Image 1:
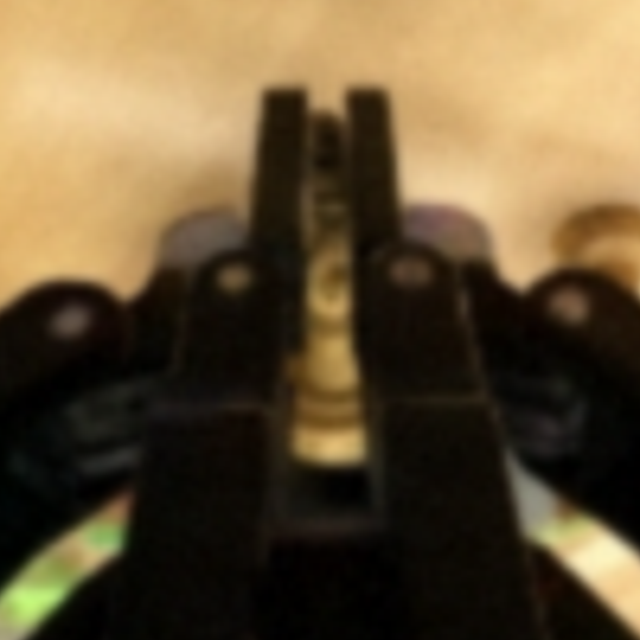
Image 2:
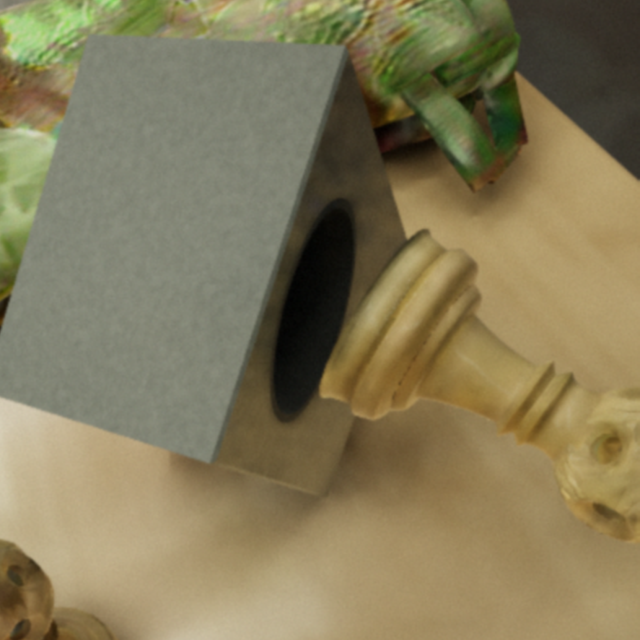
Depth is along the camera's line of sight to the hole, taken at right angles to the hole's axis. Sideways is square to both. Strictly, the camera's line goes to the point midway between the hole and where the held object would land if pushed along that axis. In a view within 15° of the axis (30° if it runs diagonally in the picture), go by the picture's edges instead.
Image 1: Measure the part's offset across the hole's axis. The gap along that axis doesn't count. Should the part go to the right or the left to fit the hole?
It should go to the right.
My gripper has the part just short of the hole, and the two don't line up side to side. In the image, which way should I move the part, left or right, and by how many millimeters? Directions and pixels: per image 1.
Right, 2 mm
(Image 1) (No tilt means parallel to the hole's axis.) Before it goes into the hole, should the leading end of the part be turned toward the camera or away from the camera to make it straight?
away
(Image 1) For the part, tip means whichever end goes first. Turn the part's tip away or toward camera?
away
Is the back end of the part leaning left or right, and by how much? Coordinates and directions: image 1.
Right, 15°
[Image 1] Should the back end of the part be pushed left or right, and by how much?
Left, 15°
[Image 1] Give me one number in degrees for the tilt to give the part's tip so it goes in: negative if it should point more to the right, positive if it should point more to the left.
-15°
